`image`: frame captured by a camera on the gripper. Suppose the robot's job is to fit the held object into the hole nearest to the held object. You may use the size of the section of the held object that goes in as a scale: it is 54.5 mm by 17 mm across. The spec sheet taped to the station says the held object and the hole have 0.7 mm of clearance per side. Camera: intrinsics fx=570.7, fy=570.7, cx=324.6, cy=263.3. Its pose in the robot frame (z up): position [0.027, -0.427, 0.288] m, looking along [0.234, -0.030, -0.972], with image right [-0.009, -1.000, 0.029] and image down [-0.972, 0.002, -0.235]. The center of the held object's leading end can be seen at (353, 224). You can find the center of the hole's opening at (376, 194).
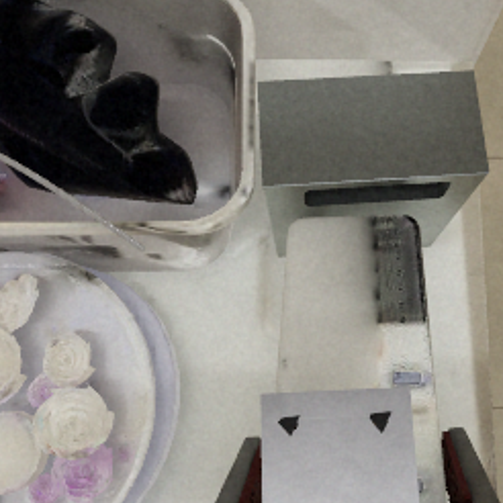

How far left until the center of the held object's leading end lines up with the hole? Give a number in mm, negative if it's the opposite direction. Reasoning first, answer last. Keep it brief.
Leading end at (353, 224), hole at (376, 194)
Gap along the axis ≈ 5.2 mm
Pushed straight in, it lands at (352, 213)
Its miss has a component of 25.6 px left
Scale that way ≈ 2.47 px/mm
Offset = 25.6 / 2.47 = 10.4 mm
Answer: -10.4
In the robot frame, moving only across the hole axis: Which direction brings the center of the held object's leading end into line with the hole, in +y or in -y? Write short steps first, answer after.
Move right ≈ 10.3 mm, along [0.07, -0.99, 0.13]
Move away from the camera ≈ -19.9 mm, along [0.01, -0.13, -0.99]
y: 10.3 × -0.99 + -19.9 × -0.13 = -7.6 mm
Answer: -y
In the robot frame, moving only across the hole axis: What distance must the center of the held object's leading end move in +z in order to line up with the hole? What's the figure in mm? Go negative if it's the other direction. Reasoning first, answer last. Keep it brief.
Move right ≈ 10.3 mm, along [0.07, -0.99, 0.13]
Move away from the camera ≈ -19.9 mm, along [0.01, -0.13, -0.99]
z: 10.3 × 0.13 + -19.9 × -0.99 = 21.0 mm
Answer: 21.0
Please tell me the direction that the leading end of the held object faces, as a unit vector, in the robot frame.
[0.95, -0.03, -0.31]
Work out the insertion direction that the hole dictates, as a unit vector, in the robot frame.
[1.00, 0.07, 0.00]
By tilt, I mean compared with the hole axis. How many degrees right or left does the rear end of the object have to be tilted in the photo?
3° right.
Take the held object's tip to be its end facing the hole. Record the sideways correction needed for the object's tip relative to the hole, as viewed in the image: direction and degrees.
Left, 3°
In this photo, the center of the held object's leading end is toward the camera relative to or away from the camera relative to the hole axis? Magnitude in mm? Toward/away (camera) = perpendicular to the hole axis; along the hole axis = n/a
Can't tell exactly from this view: probably between 12.0 mm away and 22.0 mm away. A closer look or another angle would help.
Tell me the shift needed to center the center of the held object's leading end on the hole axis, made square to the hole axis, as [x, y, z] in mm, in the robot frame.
[0.5, -7.7, 21.1]
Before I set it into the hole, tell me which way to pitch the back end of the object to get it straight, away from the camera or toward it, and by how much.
Away from the camera by 19°
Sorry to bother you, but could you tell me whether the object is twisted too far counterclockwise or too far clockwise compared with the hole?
Counterclockwise
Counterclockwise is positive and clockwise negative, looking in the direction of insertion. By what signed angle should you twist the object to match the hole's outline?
-6°
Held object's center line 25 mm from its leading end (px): (354, 275)
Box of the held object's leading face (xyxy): [294, 211, 411, 237]
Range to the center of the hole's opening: 22.4 cm
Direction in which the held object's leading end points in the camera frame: [0.01, -0.85, 0.53]
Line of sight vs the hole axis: 70°
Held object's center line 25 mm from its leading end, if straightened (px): (358, 282)
